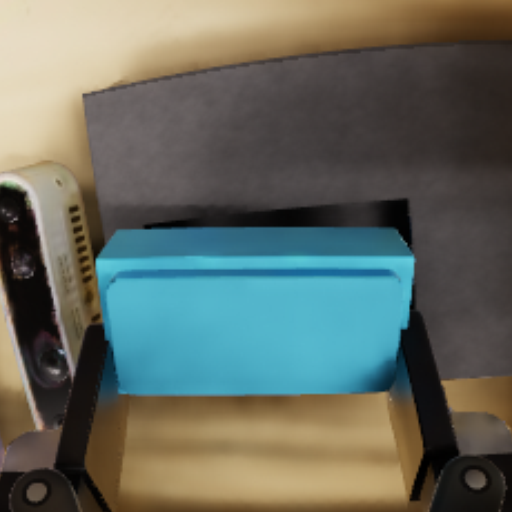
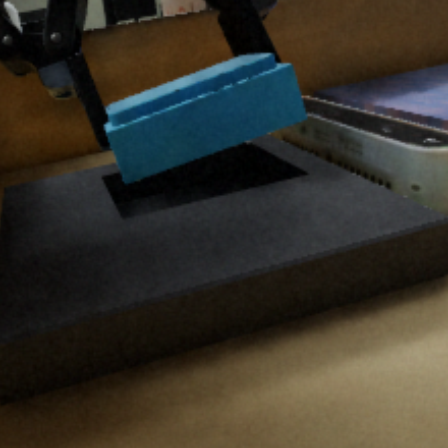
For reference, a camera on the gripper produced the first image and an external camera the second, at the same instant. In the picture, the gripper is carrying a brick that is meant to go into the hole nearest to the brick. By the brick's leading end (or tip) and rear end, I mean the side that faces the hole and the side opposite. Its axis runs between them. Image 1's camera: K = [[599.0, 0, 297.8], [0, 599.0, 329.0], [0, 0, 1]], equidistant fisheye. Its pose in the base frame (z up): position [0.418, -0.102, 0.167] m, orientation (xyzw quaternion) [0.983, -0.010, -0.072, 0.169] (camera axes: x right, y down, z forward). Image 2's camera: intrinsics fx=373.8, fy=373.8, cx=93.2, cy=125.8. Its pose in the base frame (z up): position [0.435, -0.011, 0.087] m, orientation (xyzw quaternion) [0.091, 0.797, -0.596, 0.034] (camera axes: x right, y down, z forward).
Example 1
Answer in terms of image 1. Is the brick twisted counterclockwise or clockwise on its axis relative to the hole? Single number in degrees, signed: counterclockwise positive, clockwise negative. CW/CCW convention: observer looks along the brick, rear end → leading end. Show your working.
Across its leading end, its midline runs from (122, 293) to (390, 291)
Matched to the hole, that would run from (126, 310) to (391, 274)
So it's rolled about 8° clockwise
Answer: -8
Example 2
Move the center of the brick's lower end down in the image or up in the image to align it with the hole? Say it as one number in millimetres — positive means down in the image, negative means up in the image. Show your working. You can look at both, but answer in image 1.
Leading end at (256, 292), hole at (278, 281)
Gap along the axis ≈ 13.5 mm
Pushed straight in, it lands at (267, 277)
Its miss has a component of 3.2 px up in the image
Scale that way ≈ 3.79 px/mm
Offset = 3.2 / 3.79 = 0.8 mm
Answer: +0.8
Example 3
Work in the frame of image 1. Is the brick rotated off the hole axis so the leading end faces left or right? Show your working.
Leading end at (256, 292)
20 mm back along its center line: (255, 330)
If it were straight, that would be at (236, 319)
The difference has a component of 17.9 px right
At about 4.79 px/mm, that's 17.9 / 4.79 = 3.7 mm
Its rear end leans asin(3.7 / 20) = 11° that way, so its leading end points left
Answer: left
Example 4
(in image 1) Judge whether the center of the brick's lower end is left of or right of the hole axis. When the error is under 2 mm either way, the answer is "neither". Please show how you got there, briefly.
Leading end at (256, 292), hole at (278, 281)
Gap along the axis ≈ 13.5 mm
Pushed straight in, it lands at (267, 277)
Its miss has a component of 11.7 px left
Scale that way ≈ 3.86 px/mm
Offset = 11.7 / 3.86 = 3.0 mm
Answer: left
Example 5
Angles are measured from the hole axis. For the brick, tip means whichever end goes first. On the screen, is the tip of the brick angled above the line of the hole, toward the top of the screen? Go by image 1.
Yes
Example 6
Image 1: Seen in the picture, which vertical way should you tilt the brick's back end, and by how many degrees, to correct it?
Up, 7°
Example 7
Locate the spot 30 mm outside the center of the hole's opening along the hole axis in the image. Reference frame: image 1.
(254, 318)
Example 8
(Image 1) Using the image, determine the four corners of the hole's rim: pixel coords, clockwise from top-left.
(143, 224), (409, 198), (418, 340), (166, 354)
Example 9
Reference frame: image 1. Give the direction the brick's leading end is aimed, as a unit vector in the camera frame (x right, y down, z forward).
[-0.05, -0.45, 0.89]
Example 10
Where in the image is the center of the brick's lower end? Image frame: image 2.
(201, 142)
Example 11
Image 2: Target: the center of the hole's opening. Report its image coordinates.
(196, 175)
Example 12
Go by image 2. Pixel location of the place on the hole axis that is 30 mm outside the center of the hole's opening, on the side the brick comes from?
(189, 100)
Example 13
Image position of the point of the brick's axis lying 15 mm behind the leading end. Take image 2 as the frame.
(189, 105)
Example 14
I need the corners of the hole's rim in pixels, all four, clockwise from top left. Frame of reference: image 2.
(101, 176), (250, 142), (310, 174), (122, 219)
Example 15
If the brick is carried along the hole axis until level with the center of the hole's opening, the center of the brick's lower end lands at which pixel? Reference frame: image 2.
(204, 174)
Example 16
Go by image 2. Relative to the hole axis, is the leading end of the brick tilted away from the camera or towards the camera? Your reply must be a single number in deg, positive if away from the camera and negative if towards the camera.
-4
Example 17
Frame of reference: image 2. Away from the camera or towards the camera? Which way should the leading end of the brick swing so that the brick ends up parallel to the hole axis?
away
